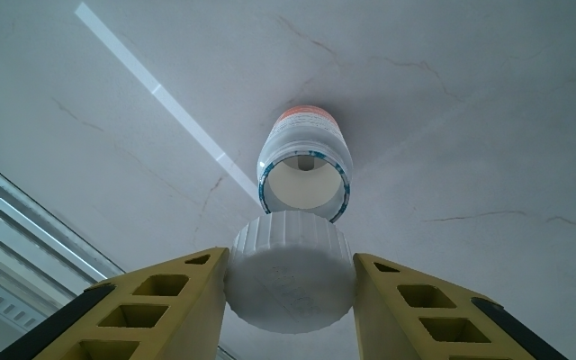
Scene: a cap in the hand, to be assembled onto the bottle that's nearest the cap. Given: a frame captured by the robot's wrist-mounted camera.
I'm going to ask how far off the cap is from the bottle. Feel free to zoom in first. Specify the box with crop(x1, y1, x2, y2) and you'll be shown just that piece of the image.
crop(170, 70, 440, 340)
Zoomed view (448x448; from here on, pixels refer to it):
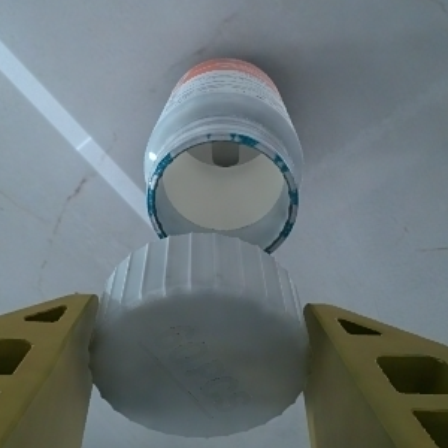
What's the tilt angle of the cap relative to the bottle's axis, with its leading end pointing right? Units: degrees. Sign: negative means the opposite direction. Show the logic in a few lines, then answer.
Leading end at (199, 312)
10 mm back along its center line: (199, 350)
If it were straight, that would be at (196, 347)
The difference has a component of 3.3 px right
At about 5.18 px/mm, that's 3.3 / 5.18 = 0.6 mm
Its tail end leans asin(0.6 / 10) = 3° that way, so its leading end points left
Final answer: -3
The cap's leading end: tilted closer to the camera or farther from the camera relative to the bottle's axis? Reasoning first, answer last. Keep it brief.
If it were straight, the cap would be seen about 40° from end-on
It's seen about 45° from end-on
Its tail end leans 45 - 40 = 5° farther from the camera, so its leading end points closer to the camera
Final answer: closer
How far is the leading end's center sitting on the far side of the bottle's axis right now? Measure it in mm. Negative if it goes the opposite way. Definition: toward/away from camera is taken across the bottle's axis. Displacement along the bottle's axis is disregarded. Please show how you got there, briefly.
Leading end at (199, 312), bottle at (222, 206)
Gap along the axis ≈ 18.0 mm
Pushed straight on, it lands at (204, 264)
Its miss has a component of 58.9 px farther from the camera
Scale that way ≈ 3.59 px/mm
Offset = 58.9 / 3.59 = 16.4 mm
Final answer: 16.4
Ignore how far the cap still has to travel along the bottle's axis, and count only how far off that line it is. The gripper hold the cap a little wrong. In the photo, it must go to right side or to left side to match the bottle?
Right side
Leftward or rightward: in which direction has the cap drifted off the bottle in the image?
Leftward
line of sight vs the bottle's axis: 27°
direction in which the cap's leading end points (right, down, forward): [0.01, -0.49, 0.87]
